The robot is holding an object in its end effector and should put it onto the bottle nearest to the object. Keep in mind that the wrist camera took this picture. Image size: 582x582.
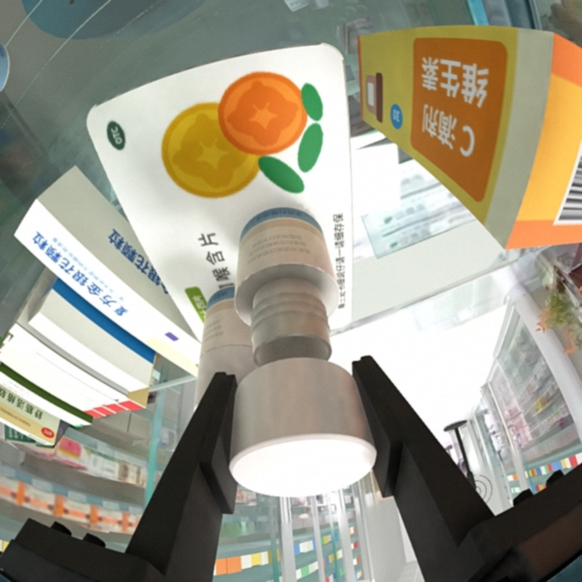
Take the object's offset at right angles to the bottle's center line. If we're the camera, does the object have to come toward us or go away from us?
toward us
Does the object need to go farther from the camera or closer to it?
Closer to the camera, by 8.1 mm.
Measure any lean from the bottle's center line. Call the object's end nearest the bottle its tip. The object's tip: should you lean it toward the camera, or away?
toward
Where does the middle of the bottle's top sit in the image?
(292, 356)
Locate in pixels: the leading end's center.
(296, 401)
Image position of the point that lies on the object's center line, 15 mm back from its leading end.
(300, 439)
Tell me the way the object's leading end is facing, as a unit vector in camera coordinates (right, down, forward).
[-0.06, -0.50, 0.87]
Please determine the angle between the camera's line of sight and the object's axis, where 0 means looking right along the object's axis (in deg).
52
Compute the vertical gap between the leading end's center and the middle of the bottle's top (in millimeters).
12.5
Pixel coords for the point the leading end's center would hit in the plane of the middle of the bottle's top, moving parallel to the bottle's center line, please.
(293, 368)
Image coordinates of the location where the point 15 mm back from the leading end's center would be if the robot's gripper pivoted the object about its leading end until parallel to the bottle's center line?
(301, 444)
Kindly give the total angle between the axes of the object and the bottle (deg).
16
